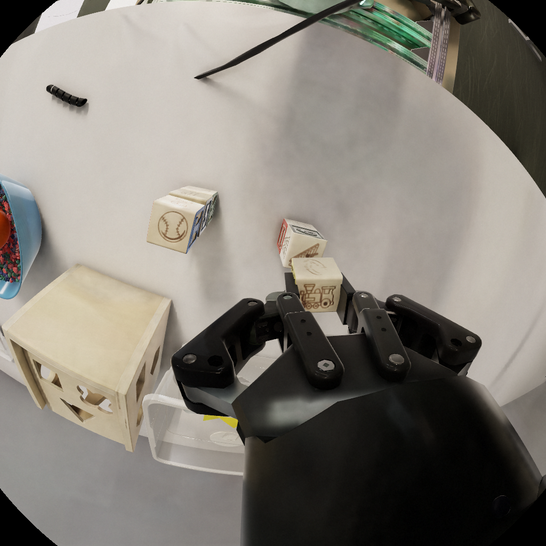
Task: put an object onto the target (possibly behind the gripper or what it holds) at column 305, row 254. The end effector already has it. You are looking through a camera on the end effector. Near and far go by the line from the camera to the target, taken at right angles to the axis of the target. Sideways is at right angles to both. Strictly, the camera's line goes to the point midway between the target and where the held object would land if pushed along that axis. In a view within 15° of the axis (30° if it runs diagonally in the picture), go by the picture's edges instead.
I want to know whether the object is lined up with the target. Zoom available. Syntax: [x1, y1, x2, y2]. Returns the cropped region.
[260, 210, 380, 330]
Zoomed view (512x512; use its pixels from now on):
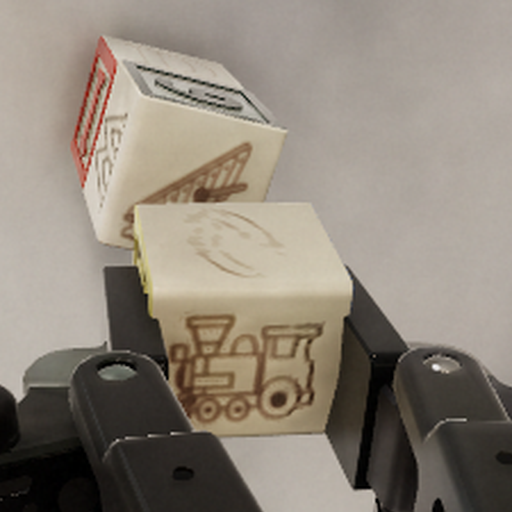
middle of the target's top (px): [194, 188]
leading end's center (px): [217, 273]
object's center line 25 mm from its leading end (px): [242, 353]
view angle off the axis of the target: 24°
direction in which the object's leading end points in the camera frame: [-0.02, -0.49, 0.87]
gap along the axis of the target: 21.7 mm
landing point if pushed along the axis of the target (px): [192, 224]
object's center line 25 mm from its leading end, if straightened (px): [254, 343]
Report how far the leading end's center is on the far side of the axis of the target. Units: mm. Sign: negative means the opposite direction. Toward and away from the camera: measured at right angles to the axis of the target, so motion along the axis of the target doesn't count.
6.6
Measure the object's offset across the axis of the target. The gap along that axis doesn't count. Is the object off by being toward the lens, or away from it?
Away from the lens, 6.6 mm.
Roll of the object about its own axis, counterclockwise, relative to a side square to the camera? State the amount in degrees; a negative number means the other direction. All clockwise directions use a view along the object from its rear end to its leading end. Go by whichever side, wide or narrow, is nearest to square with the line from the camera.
-19
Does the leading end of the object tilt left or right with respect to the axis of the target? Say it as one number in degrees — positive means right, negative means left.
5
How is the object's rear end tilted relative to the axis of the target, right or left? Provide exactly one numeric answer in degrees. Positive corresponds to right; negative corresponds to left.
-5
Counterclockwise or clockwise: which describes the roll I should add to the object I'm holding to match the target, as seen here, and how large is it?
Clockwise, 15°.
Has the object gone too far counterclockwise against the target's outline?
Yes
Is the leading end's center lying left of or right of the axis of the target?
left
